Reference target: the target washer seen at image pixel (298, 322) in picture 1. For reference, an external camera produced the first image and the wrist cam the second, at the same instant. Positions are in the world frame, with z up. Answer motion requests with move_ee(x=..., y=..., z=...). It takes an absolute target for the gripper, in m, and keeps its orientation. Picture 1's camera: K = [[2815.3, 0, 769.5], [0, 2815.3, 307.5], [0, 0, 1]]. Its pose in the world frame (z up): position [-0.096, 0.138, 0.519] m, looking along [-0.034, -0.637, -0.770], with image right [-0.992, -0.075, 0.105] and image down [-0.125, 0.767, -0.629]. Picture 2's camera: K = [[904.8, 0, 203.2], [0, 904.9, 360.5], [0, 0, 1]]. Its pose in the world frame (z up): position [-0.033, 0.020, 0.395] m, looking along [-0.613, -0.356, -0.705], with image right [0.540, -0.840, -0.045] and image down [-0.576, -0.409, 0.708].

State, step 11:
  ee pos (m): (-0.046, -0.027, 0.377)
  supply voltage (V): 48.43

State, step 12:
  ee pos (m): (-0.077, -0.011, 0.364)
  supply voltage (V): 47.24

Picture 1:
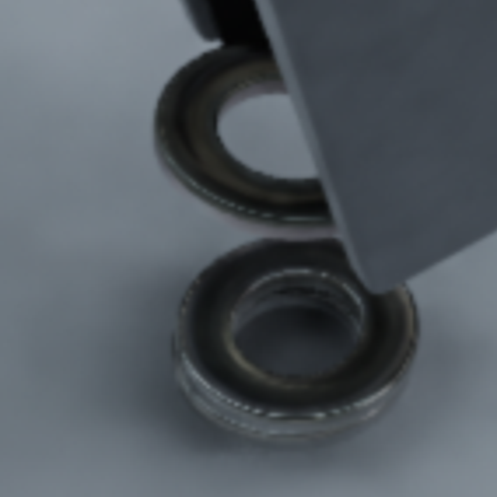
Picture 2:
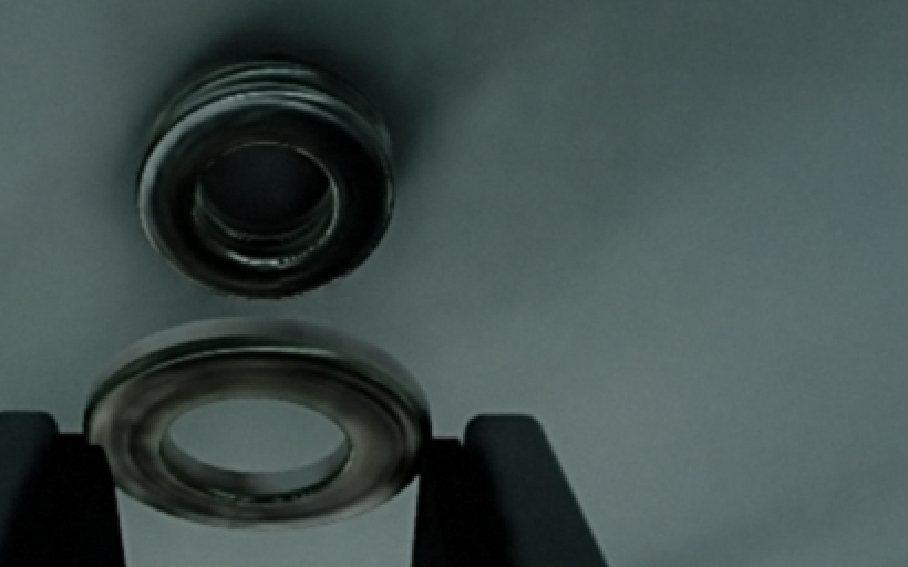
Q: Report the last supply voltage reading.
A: 47.24 V

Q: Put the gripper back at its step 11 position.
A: move_ee(x=-0.046, y=-0.027, z=0.377)

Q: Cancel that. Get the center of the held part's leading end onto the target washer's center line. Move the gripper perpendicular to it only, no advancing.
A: move_ee(x=-0.077, y=-0.012, z=0.364)
